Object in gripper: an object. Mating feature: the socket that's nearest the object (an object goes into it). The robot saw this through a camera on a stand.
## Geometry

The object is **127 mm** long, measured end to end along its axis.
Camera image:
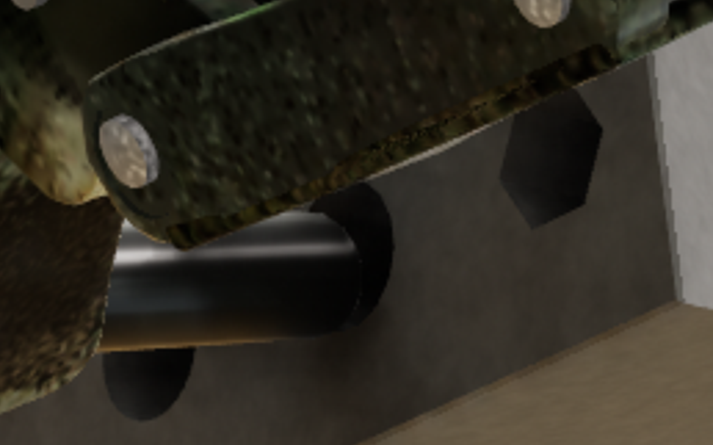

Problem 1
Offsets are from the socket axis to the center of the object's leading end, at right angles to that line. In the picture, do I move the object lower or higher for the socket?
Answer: Move it higher in the picture.
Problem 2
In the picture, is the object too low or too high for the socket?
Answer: It's too low in the picture.
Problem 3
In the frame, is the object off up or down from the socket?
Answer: down
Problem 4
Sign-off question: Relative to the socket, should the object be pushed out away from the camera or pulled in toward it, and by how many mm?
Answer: In toward the camera, 0.9 mm
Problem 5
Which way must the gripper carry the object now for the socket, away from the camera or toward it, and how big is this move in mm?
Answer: Toward the camera, 0.9 mm.
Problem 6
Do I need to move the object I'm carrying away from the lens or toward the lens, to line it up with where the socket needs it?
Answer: I need to move it toward the lens.
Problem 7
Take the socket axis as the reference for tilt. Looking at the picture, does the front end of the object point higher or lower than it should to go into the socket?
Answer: higher
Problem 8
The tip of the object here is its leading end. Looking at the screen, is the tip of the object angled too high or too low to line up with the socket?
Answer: Too high
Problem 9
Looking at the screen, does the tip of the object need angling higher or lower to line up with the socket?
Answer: Lower
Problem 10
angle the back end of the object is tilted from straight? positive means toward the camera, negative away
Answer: +15°
